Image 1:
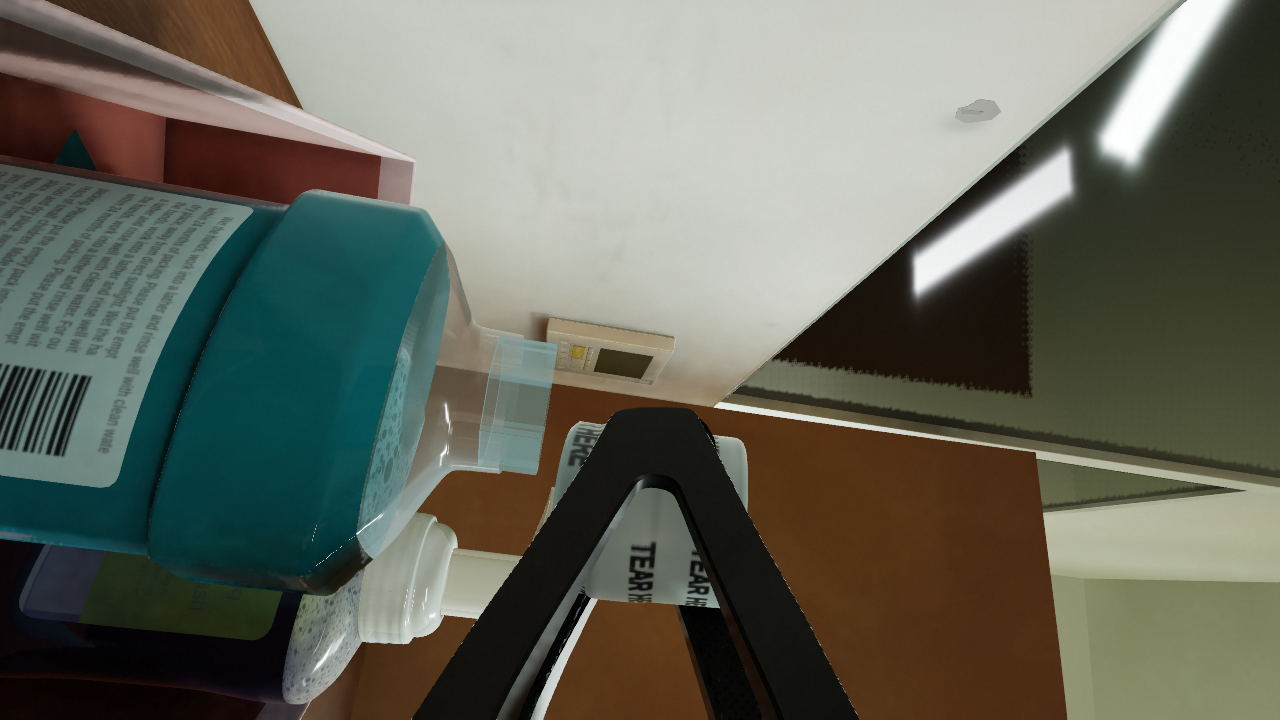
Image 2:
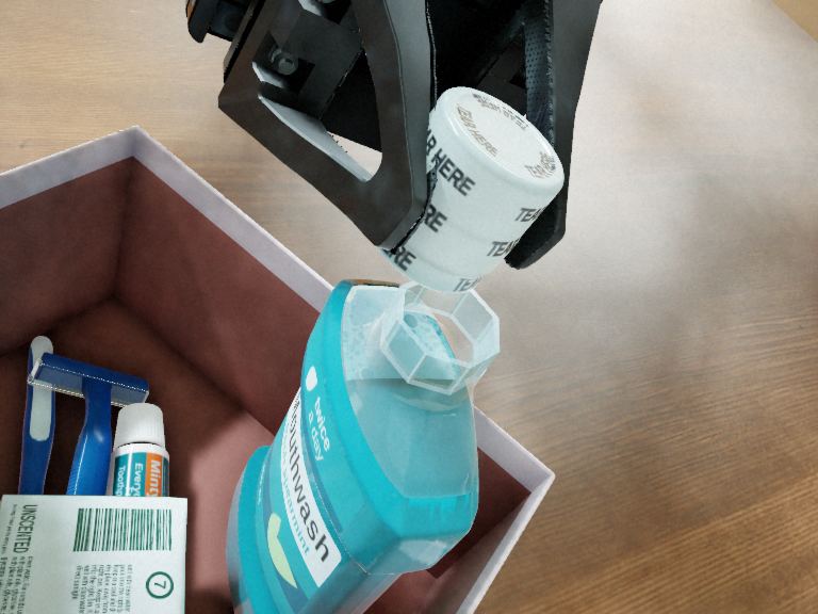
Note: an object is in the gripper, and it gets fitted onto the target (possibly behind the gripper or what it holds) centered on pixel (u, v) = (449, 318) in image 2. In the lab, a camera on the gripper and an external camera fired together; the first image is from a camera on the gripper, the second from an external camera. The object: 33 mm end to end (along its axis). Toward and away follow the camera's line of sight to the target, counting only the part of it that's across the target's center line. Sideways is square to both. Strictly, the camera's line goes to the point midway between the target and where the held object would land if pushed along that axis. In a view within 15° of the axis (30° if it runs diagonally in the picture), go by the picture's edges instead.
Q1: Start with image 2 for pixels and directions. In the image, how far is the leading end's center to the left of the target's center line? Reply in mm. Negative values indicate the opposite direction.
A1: 14.4

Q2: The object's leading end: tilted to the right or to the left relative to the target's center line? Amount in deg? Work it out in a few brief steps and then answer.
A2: Leading end at (421, 242)
30 mm back along its center line: (499, 144)
If it were straight, that would be at (478, 141)
The difference has a component of 18.8 px to the right
At about 4.94 px/mm, that's 18.8 / 4.94 = 3.8 mm
Its back end leans asin(3.8 / 30) = 7° that way, so its leading end points to the left
Answer: Left, 7°

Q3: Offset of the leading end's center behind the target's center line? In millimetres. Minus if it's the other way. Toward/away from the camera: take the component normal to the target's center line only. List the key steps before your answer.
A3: Image 2: leading end at (421, 242), target at (449, 318)
Image 1: leading end at (565, 503), target at (547, 409)
Let g be the gap along the axis, d the offset away from image 2's camera, and s the offset to the right in image 2
s ≈ -14.4 mm
In image 2 it looks 10.8 mm out along the axis: 0.73 g + 0.68 d + 0.04 s = 10.8
In image 1 it looks 6.3 mm out along the axis: 1.0 g - 0.01 d - 0.01 s = 6.3
Solving: g = 6.3 mm, d = 10.0 mm
Answer: 10.0

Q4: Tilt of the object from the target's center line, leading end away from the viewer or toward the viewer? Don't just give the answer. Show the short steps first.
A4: If it were straight, the object would be seen about 51° from end-on
It's seen about 58° from end-on
Its back end leans 58 - 51 = 7° away from the viewer, so its leading end points toward the viewer
Answer: Toward

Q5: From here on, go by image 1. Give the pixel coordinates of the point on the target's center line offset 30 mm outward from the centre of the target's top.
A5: (696, 431)

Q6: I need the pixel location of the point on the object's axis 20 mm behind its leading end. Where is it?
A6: (670, 514)

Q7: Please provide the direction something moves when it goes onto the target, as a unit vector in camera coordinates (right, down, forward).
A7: [-0.98, -0.16, -0.11]

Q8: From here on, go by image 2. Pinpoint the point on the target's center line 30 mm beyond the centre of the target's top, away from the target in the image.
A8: (511, 226)

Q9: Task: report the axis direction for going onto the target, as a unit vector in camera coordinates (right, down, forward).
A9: [-0.37, 0.61, 0.70]

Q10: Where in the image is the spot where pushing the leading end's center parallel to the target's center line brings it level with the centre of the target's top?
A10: (411, 261)

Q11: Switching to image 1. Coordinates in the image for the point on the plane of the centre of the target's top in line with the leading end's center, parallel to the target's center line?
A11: (532, 499)
